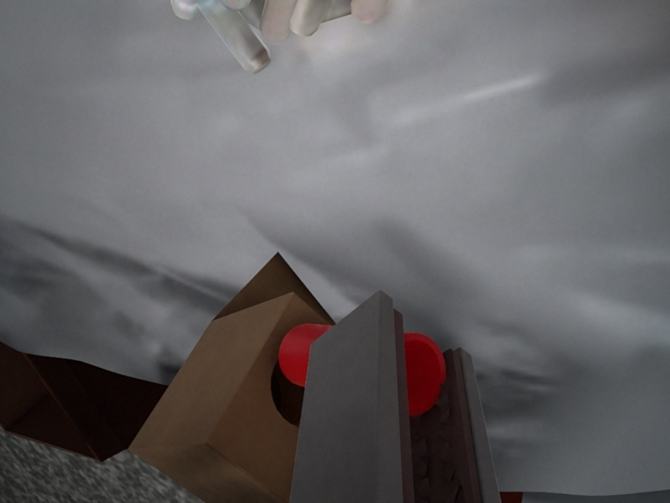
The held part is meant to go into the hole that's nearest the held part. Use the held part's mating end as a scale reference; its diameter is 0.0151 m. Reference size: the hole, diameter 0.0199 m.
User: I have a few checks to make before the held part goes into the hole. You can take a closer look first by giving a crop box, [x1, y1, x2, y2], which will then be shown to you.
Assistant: [170, 163, 510, 503]
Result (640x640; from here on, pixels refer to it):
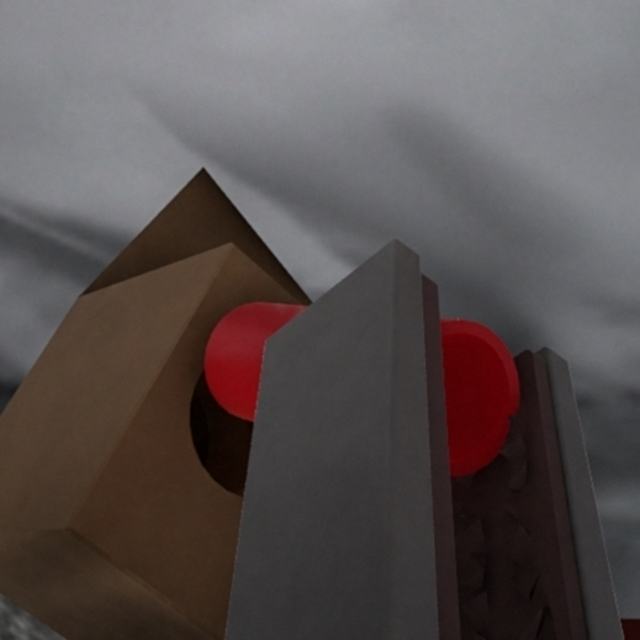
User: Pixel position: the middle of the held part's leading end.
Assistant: x=253, y=360
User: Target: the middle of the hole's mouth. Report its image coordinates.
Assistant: x=254, y=420
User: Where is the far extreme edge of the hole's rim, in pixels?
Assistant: x=313, y=407
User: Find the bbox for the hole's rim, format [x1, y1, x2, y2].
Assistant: [189, 344, 314, 498]
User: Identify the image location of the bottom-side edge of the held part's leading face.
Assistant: x=259, y=417
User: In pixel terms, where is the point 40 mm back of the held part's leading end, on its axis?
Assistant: x=435, y=393
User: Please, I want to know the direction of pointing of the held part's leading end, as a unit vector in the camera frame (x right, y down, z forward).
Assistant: [-0.50, 0.05, 0.86]
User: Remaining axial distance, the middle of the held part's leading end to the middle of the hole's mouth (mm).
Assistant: 4.6 mm
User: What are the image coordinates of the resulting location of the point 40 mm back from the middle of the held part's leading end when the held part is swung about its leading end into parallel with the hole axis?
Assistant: x=470, y=310
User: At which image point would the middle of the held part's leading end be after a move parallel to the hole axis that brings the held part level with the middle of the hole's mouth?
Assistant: x=233, y=364
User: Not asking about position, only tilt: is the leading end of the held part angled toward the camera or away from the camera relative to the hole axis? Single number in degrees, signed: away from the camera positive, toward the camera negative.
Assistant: 9
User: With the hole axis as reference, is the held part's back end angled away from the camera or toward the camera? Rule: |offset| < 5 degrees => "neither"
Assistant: Toward
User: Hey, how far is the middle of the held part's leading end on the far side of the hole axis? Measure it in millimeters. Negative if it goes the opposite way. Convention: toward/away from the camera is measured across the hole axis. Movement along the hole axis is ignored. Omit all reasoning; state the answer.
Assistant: -1.6
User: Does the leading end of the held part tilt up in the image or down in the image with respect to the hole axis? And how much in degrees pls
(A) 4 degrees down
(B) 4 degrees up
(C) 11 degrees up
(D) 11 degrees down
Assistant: C
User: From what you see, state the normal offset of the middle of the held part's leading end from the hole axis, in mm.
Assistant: 7.8 mm
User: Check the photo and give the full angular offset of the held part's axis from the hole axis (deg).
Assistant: 14 degrees
